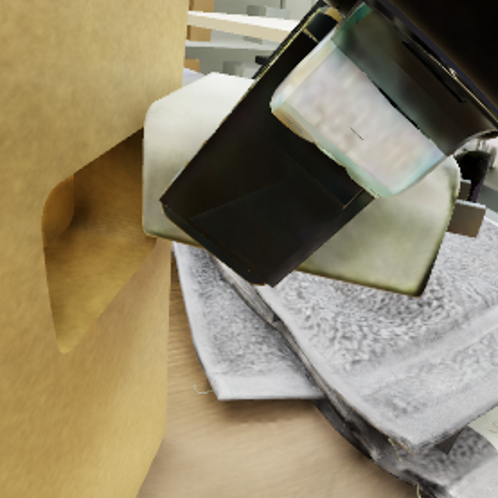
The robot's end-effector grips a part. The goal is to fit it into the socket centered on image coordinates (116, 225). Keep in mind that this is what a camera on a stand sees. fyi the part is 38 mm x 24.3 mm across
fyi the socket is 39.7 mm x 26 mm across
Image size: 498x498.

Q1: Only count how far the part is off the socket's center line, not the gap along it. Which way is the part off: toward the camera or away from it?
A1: Away from the camera, 20.8 mm.

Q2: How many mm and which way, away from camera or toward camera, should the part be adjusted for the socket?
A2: 20.8 mm toward the camera.

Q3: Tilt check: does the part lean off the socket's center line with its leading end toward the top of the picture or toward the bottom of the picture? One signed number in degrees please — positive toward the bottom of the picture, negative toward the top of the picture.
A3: -1

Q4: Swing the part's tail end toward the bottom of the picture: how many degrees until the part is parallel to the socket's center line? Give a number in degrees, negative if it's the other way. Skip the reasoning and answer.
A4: -1

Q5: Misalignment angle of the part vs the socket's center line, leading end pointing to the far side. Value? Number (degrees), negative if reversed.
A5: 0

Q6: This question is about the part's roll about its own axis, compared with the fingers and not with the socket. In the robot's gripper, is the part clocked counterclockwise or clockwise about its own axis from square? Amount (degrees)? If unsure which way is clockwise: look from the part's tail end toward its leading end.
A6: clockwise, 7 deg

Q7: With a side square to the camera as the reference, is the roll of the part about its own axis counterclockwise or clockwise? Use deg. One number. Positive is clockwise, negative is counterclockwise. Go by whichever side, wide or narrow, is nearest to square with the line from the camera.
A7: -20
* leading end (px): [174, 145]
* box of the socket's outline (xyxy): [39, 111, 166, 371]
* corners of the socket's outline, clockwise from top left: [39, 197], [166, 111], [159, 240], [58, 371]
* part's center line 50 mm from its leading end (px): [435, 200]
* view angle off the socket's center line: 68 deg

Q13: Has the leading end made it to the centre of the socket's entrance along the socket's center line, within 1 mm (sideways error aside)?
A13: yes
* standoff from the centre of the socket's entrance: 0.2 mm
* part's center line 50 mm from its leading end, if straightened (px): [437, 194]
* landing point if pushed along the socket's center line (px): [173, 145]
